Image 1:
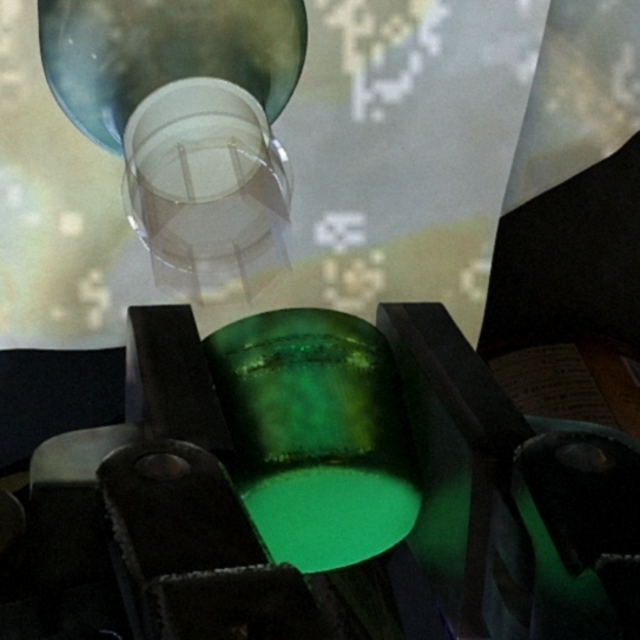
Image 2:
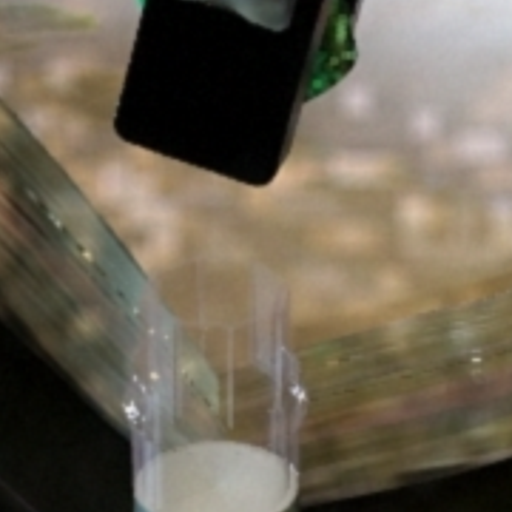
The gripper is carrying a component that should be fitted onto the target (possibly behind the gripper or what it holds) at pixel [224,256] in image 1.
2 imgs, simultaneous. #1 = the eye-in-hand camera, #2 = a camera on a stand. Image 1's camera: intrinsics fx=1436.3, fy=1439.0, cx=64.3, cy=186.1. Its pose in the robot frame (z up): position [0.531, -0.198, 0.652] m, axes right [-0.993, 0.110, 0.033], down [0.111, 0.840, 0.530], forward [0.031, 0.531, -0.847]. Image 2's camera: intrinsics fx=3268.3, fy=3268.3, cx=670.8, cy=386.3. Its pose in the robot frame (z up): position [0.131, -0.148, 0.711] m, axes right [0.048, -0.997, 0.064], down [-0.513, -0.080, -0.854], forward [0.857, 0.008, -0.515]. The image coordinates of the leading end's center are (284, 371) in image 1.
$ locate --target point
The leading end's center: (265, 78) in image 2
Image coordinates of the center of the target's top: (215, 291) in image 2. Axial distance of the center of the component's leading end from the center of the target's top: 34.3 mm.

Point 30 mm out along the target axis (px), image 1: (255, 397)
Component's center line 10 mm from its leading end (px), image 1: (298, 446)
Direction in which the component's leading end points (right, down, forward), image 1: [-0.06, -0.74, 0.67]
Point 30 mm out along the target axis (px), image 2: (213, 93)
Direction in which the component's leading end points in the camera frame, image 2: [0.21, 0.85, 0.49]
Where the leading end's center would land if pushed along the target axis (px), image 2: (265, 306)
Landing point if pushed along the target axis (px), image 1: (243, 210)
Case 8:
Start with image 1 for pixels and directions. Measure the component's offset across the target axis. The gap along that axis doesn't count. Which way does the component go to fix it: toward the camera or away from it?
Away from the camera, 7 mm.
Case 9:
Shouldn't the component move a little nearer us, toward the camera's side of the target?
No
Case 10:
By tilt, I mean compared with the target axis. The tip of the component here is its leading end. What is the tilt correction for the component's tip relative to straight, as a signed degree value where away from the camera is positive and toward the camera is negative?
+16°
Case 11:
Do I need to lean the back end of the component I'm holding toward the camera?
Yes.
